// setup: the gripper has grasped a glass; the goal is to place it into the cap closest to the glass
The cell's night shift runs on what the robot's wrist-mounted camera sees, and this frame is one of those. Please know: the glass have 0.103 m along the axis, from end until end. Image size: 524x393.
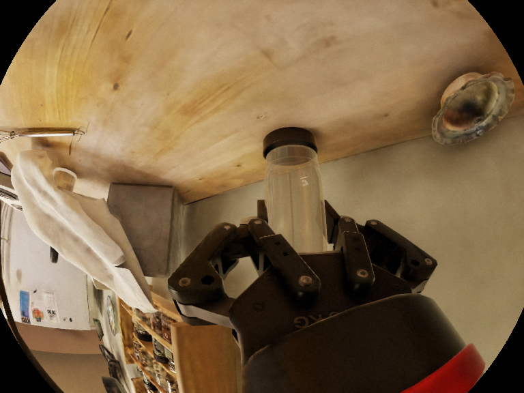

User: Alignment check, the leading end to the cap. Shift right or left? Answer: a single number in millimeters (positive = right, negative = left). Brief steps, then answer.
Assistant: Leading end at (291, 158), cap at (290, 153)
Gap along the axis ≈ 7.7 mm
Pushed straight in, it lands at (290, 150)
Its miss has a component of 0.7 px right
Scale that way ≈ 1.1 px/mm
Offset = 0.7 / 1.1 = 0.6 mm
Answer: -0.6
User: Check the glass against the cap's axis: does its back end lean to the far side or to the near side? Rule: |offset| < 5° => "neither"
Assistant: neither
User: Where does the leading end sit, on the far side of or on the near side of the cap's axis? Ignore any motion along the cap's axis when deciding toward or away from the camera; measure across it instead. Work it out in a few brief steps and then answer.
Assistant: Leading end at (291, 158), cap at (290, 153)
Gap along the axis ≈ 7.7 mm
Pushed straight in, it lands at (290, 150)
Its miss has a component of 3.4 px to the near side
Scale that way ≈ 0.55 px/mm
Offset = 3.4 / 0.55 = 6.2 mm
Answer: near side
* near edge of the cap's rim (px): (288, 139)
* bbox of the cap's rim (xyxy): [264, 139, 316, 165]
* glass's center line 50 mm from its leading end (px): (295, 214)
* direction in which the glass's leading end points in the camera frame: [-0.01, -0.96, 0.30]
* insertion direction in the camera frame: [-0.02, -0.95, 0.30]
